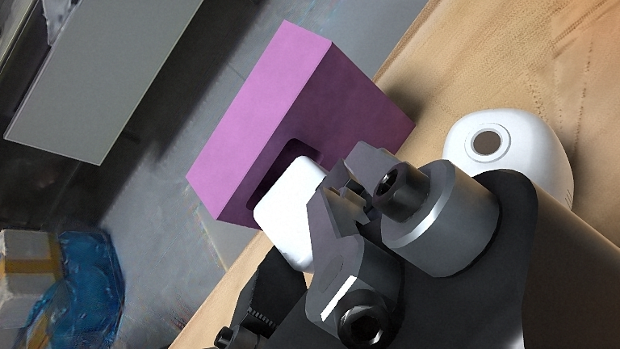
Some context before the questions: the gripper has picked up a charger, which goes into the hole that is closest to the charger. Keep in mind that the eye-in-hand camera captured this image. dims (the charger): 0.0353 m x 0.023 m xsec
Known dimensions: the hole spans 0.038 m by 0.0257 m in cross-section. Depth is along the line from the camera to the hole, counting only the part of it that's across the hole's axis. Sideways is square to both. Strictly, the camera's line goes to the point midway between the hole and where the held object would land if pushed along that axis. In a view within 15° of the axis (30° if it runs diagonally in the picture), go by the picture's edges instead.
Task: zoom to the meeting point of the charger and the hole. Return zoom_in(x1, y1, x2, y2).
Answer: zoom_in(210, 90, 360, 240)
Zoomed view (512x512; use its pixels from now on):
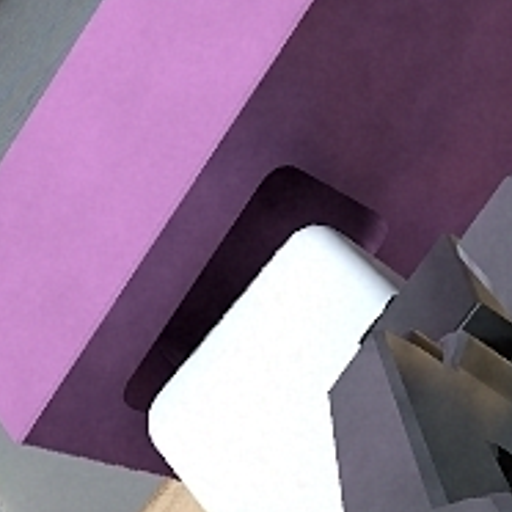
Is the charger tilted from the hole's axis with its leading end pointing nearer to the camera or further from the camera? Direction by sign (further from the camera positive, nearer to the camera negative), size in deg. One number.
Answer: -4
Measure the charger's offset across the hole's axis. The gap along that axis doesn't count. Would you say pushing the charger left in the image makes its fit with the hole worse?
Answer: Yes
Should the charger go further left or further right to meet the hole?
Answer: right
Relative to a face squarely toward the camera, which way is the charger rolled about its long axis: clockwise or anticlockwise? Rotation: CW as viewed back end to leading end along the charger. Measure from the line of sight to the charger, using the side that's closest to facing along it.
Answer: Anticlockwise
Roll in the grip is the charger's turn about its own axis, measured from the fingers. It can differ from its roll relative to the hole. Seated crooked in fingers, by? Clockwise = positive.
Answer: +7°
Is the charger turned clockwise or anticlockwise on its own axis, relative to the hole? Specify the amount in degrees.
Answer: 6° clockwise
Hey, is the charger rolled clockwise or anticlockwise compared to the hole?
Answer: Clockwise
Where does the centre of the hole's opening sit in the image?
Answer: (260, 309)
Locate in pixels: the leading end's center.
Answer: (264, 337)
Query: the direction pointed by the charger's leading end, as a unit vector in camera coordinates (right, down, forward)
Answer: [-0.58, -0.56, 0.60]
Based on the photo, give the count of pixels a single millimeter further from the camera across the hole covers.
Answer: 5.1
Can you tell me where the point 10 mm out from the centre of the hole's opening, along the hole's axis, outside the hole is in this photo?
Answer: (301, 350)
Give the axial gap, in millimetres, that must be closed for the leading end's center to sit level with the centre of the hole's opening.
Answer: 3.5 mm
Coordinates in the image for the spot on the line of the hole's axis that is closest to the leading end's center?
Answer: (274, 323)
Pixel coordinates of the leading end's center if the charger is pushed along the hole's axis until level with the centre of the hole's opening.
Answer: (250, 323)
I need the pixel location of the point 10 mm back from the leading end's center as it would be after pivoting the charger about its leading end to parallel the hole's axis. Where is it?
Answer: (305, 380)
